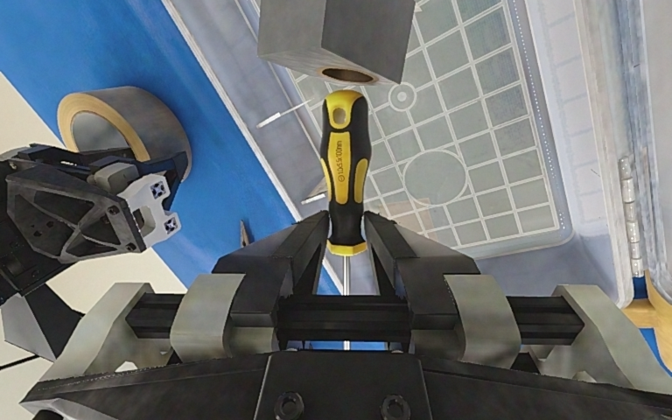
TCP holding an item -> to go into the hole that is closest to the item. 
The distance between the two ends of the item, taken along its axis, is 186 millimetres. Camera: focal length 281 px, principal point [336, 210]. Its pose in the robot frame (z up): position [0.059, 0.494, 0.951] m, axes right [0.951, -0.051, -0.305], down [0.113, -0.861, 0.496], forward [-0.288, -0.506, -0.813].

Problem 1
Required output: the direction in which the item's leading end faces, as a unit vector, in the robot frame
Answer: [-0.06, 0.95, -0.31]

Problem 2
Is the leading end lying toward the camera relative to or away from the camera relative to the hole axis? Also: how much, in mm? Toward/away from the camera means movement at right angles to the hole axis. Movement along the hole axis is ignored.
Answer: Hard to tell from this view: probably between 4.0 mm toward and 6.0 mm away. A closer look or another angle would help.

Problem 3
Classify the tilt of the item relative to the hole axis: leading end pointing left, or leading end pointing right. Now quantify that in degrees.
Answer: Left, 9°

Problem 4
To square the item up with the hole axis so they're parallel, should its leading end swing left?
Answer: No

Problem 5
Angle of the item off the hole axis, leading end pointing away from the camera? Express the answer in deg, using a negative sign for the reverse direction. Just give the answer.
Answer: 1

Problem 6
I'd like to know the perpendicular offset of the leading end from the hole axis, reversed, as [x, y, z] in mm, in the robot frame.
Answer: [-0.1, -0.1, -0.3]
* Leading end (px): [345, 90]
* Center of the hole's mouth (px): [347, 76]
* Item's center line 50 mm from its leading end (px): [345, 187]
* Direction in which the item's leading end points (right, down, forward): [-0.01, -0.98, -0.21]
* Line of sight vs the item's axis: 79°
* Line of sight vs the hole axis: 78°
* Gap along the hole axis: 6.9 mm
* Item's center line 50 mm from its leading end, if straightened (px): [331, 185]
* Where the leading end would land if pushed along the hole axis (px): [347, 75]
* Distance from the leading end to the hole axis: 0.3 mm
